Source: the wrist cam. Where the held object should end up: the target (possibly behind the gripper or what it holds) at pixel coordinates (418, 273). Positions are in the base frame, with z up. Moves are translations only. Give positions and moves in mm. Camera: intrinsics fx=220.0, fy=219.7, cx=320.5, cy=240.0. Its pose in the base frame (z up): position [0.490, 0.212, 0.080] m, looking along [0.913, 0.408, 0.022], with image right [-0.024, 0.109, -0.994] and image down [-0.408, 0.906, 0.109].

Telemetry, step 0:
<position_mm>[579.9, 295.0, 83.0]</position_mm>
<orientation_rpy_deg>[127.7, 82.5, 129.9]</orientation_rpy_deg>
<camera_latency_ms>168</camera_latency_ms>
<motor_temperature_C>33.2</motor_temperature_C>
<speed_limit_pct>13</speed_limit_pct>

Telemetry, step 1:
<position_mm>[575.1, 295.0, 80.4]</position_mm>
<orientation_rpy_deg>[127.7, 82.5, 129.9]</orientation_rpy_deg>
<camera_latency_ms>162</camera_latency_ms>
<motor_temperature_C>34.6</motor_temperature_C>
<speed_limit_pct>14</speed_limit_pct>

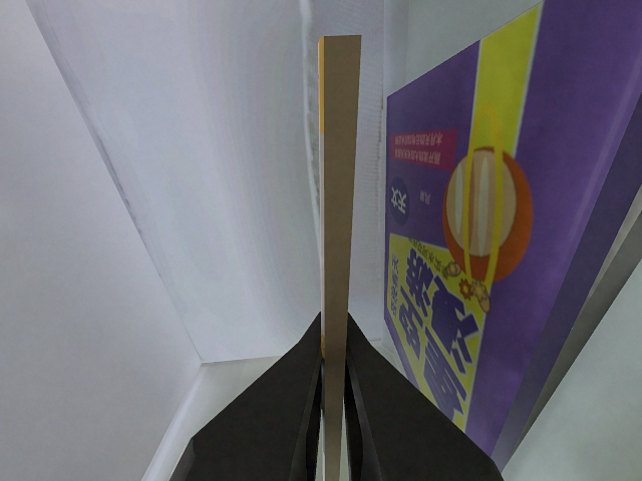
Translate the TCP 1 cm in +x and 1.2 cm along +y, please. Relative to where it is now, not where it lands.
[10.0, 12.0, 0.0]
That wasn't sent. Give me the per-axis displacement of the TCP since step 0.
[-4.8, 0.0, -2.6]
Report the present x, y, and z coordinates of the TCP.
[575.1, 295.0, 80.4]
